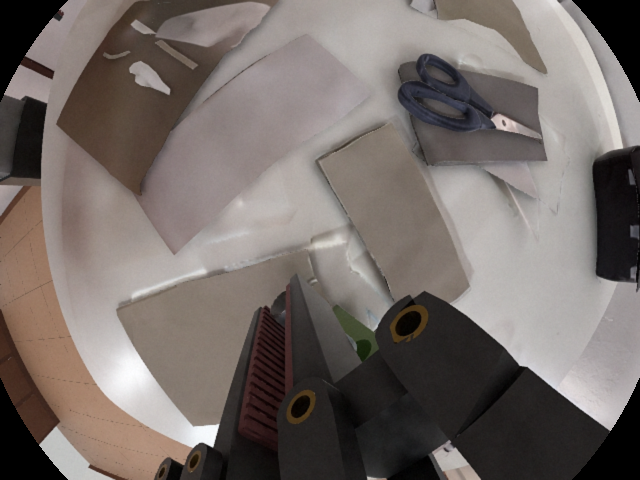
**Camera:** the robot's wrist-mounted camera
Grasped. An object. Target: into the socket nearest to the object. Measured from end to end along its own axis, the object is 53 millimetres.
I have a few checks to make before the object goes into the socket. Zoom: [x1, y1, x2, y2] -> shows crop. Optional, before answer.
[300, 310, 400, 410]
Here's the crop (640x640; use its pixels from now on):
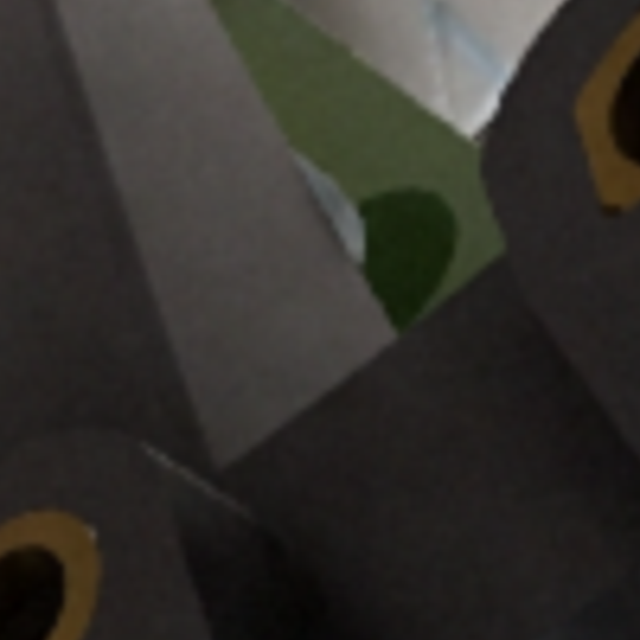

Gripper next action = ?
Swing the object's back end 8° right and 15° away from the camera, pivoting on its leading end. Move the object 2.3 mm right and 4.2 mm toward the camera. Then push it straight in.
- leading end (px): [301, 265]
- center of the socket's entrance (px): [352, 281]
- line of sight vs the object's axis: 43°
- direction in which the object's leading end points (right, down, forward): [0.62, 0.66, 0.42]
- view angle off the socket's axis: 55°
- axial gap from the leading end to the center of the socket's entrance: 2.2 mm
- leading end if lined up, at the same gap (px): [338, 266]
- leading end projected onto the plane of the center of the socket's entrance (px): [315, 279]
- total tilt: 17°
